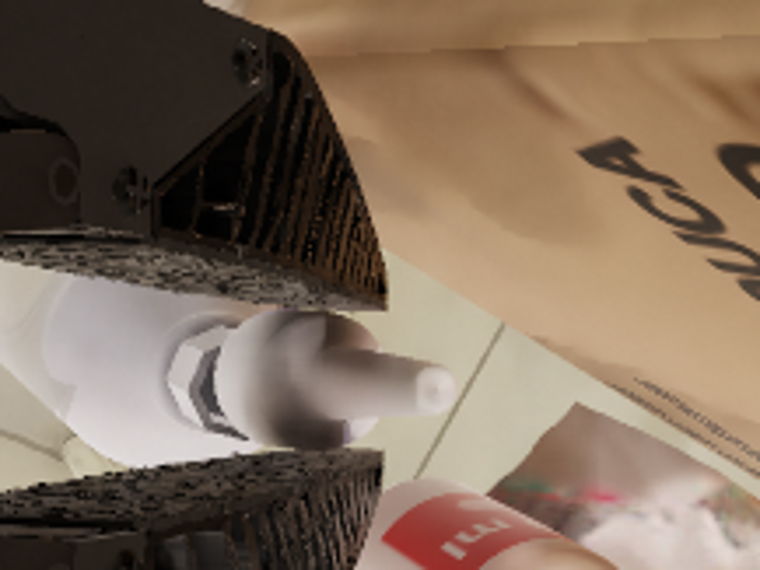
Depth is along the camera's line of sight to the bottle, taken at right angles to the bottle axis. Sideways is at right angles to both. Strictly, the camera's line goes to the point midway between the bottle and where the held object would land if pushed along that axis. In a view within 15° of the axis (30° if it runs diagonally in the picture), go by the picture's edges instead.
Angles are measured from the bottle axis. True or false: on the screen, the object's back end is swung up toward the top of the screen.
True

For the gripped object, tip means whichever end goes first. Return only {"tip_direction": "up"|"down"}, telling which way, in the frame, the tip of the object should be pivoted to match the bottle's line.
{"tip_direction": "up"}

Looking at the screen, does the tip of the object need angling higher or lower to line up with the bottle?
Higher

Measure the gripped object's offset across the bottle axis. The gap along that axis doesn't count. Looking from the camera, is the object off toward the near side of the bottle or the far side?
Far side

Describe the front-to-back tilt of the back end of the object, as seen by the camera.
Leaning away from the camera

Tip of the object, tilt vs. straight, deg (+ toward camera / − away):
3°

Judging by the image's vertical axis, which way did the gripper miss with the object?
Up
